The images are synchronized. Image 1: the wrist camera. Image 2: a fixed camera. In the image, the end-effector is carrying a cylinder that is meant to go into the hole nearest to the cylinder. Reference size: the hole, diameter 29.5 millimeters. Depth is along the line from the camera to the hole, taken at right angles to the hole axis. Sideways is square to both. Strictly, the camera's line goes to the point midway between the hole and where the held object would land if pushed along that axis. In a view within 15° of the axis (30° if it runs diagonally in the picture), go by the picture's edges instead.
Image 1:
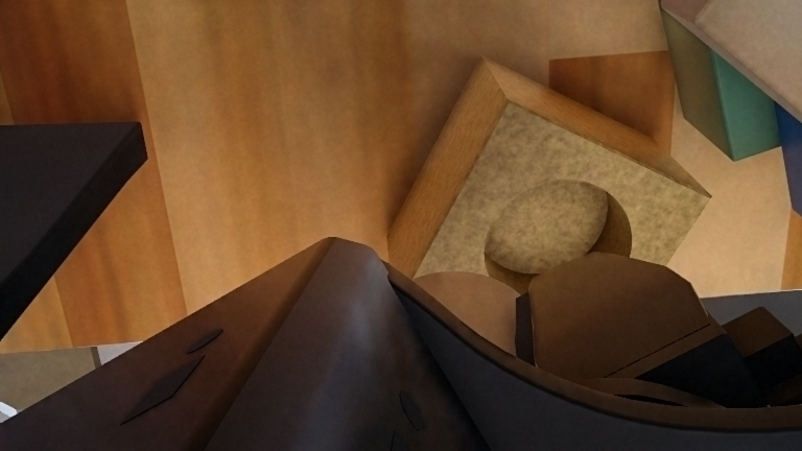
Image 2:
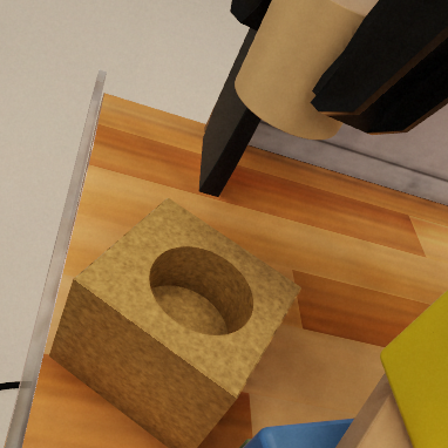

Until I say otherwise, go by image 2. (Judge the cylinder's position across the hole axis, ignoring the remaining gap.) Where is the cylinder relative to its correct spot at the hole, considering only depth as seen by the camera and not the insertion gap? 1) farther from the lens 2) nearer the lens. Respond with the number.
1
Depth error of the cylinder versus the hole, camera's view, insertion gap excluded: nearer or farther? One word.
farther
